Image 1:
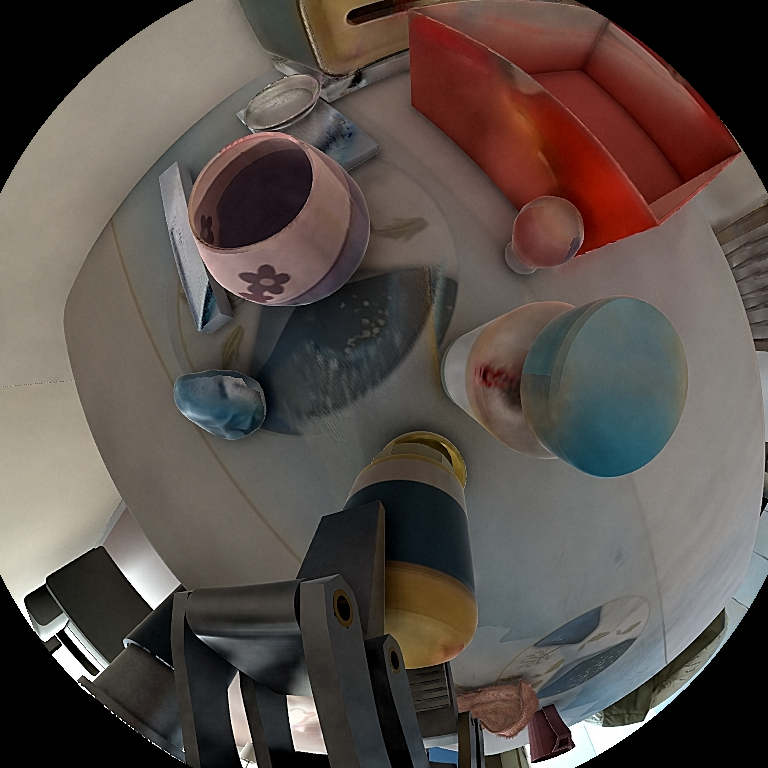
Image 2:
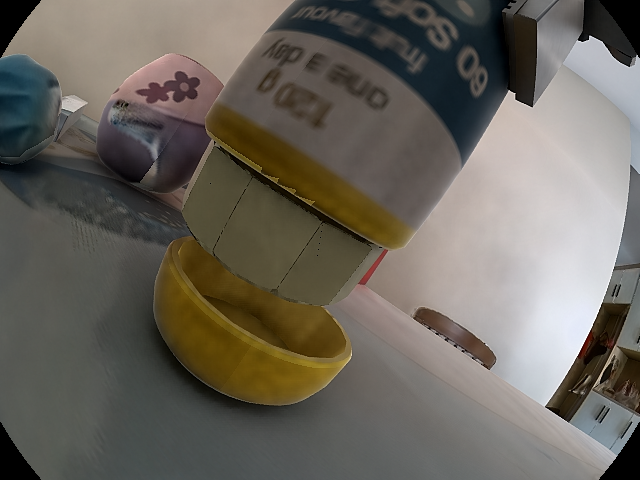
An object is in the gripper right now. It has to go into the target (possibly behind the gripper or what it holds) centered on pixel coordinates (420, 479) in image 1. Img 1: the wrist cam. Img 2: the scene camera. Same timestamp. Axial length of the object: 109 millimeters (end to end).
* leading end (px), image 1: (410, 480)
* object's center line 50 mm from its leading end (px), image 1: (402, 538)
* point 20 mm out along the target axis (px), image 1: (421, 491)
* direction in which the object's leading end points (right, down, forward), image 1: [0.15, -0.26, 0.95]
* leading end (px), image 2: (267, 241)
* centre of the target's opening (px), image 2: (266, 291)
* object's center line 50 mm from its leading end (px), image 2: (366, 94)
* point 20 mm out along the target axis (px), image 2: (303, 234)
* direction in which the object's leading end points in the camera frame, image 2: [-0.56, 0.79, 0.25]
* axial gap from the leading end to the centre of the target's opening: 12.6 mm
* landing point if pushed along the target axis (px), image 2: (245, 277)
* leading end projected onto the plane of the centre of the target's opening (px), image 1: (410, 473)
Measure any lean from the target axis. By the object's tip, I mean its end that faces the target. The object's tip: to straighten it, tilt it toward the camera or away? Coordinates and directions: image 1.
Away, by 11°.
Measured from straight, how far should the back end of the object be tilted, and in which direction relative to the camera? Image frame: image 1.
11°, toward the camera
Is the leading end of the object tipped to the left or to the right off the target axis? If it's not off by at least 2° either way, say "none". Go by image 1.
right
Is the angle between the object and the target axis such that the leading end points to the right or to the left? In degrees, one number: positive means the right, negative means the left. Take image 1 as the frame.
6
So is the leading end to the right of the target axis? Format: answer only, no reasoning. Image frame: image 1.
no
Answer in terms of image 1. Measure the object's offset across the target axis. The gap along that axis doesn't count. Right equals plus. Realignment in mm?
6.1 mm
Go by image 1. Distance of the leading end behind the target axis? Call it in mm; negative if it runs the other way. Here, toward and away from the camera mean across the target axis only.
-4.9
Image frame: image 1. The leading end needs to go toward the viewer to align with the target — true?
no
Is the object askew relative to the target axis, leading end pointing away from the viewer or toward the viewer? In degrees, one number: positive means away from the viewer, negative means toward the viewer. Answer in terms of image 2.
12
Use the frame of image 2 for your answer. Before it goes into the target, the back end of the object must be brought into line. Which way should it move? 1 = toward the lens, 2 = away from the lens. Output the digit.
2
